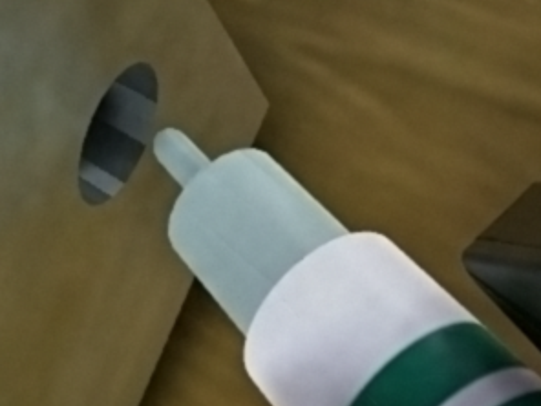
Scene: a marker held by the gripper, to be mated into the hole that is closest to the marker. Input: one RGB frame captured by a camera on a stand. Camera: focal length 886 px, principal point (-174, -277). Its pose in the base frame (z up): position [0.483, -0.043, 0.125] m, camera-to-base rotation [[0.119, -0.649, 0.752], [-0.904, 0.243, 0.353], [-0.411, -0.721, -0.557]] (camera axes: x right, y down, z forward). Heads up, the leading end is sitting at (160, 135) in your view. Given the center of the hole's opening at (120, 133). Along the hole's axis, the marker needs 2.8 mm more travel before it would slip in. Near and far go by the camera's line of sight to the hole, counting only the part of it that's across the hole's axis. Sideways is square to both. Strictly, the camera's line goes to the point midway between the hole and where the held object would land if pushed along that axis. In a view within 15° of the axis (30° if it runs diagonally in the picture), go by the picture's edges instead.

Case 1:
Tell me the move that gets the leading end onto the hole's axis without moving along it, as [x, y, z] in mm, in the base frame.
[-1.5, 1.1, 0.7]
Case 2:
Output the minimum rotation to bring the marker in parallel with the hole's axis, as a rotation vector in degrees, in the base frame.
[7, -5, 21]
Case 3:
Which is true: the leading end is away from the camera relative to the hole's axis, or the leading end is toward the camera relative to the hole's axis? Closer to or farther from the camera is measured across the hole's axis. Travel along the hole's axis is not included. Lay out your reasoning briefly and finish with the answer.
Leading end at (160, 135), hole at (120, 133)
Gap along the axis ≈ 2.8 mm
Pushed straight in, it lands at (131, 119)
Its miss has a component of 5.5 px away from the camera
Scale that way ≈ 4.42 px/mm
Offset = 5.5 / 4.42 = 1.2 mm
Answer: Away
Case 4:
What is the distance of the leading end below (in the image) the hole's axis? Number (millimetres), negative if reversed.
-1.6
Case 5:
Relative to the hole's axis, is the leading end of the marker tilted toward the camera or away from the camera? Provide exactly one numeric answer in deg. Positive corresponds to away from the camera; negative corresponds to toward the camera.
15
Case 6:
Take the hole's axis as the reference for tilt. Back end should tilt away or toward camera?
away
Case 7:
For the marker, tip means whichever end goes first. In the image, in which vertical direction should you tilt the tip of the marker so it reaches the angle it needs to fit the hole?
Down
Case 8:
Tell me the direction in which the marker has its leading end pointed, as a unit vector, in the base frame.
[0.83, 0.54, -0.15]
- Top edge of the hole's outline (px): (149, 63)
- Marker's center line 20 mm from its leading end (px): (349, 339)
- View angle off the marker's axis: 57°
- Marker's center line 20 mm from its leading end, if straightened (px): (412, 275)
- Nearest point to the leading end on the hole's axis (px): (148, 149)
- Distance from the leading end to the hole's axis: 2.0 mm
